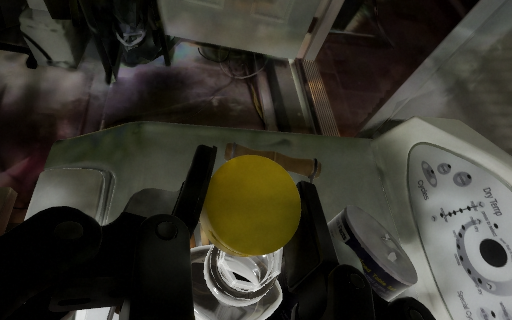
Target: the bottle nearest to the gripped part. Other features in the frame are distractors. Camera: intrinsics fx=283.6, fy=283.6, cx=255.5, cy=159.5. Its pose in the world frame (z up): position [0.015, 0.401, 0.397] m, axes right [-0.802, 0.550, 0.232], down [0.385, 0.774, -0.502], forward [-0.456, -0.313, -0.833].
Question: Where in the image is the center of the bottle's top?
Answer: [252, 253]

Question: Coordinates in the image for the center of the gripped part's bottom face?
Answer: [243, 209]

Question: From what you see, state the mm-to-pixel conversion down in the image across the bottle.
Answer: 2.3

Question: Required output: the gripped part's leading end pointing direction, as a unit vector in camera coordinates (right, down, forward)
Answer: [-0.33, 0.32, 0.89]

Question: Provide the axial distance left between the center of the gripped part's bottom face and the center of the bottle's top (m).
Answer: 0.0245 m

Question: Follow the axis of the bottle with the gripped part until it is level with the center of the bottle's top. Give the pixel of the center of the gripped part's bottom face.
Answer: [232, 228]

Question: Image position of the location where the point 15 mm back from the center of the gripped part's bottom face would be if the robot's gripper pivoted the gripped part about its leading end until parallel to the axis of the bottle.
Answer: [251, 194]

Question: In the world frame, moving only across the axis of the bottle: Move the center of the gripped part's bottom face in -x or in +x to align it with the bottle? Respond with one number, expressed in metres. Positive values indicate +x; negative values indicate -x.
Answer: -0.0020

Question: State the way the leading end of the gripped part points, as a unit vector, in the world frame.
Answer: [-0.02, -0.21, -0.98]

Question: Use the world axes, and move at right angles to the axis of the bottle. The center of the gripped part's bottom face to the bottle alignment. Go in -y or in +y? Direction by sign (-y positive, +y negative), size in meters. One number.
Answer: -0.0139

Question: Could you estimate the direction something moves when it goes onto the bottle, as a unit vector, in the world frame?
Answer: [0.00, 0.00, -1.00]

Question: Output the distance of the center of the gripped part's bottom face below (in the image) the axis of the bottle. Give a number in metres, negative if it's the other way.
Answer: -0.0103

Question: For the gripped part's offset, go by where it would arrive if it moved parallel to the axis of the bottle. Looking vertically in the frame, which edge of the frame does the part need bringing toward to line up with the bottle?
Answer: The bottom edge

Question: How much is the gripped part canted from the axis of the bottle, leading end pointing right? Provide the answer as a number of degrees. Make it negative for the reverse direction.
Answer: -6

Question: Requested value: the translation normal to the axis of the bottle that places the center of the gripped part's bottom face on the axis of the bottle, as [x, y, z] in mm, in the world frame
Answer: [-2.0, 13.9, 0.0]

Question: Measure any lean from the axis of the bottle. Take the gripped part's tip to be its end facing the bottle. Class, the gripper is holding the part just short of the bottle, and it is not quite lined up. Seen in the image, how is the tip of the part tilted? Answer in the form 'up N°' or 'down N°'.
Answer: up 11°

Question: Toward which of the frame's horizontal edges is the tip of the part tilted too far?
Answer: Toward the top edge

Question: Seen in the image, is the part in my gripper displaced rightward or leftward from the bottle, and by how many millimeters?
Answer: Leftward, 9.5 mm

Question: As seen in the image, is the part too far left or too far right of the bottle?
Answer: Too far left
